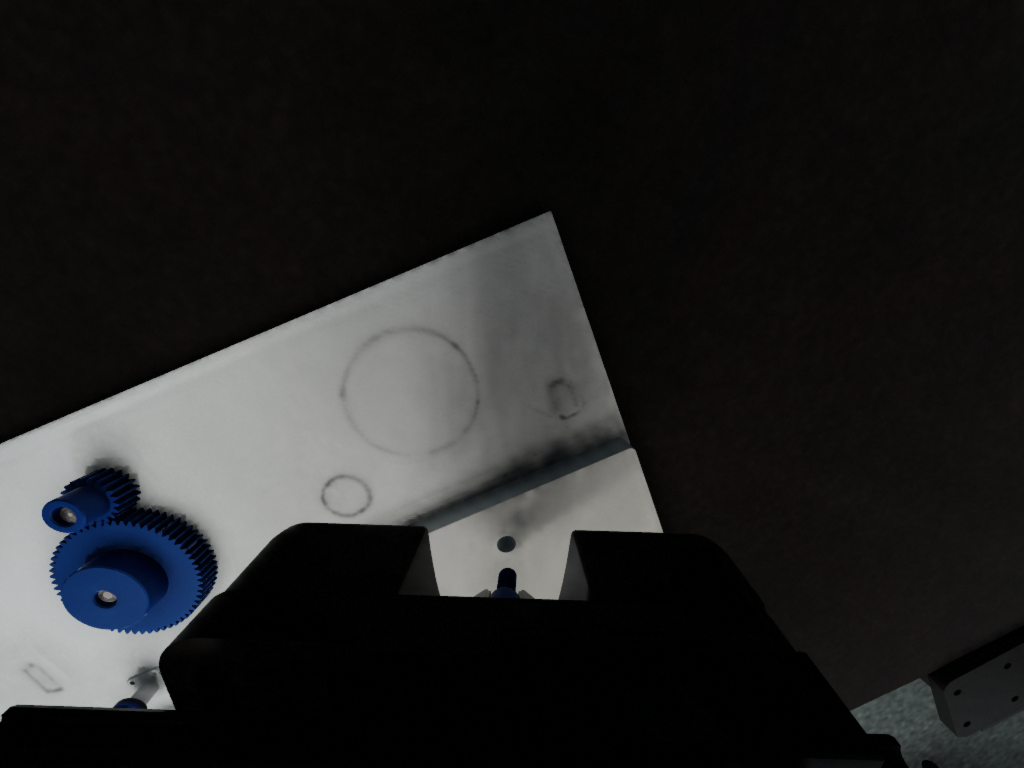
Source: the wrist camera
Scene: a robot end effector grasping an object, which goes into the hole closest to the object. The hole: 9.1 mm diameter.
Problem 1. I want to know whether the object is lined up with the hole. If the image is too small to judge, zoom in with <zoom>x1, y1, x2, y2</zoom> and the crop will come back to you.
<zoom>440, 510, 560, 630</zoom>
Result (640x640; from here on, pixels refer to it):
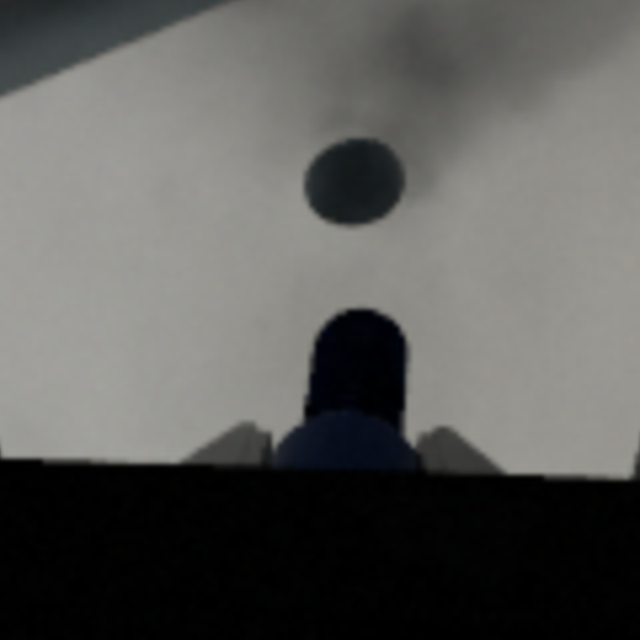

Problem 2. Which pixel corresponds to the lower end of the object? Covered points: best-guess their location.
(361, 350)

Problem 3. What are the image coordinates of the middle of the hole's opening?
(355, 183)

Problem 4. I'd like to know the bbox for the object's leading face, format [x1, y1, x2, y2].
[313, 305, 408, 395]

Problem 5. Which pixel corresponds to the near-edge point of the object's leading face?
(356, 303)

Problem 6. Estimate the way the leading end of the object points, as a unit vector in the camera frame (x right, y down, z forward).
[0.05, -0.07, 1.00]

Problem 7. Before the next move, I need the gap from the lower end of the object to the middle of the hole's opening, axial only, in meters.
0.015 m

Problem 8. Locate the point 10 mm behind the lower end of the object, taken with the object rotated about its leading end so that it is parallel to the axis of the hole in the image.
(372, 447)

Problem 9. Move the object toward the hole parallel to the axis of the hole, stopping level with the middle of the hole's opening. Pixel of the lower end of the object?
(346, 224)

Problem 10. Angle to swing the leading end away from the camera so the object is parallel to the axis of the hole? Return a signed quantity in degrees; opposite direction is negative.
-11

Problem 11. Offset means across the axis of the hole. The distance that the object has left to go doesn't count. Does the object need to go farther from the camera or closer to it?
Closer to the camera, by 4 mm.

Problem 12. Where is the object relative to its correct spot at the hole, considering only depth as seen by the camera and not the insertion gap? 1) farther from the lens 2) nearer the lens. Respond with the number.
1

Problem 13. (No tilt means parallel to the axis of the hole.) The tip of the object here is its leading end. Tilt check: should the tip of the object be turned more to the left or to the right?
left

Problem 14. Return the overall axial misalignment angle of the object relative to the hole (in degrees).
13 degrees
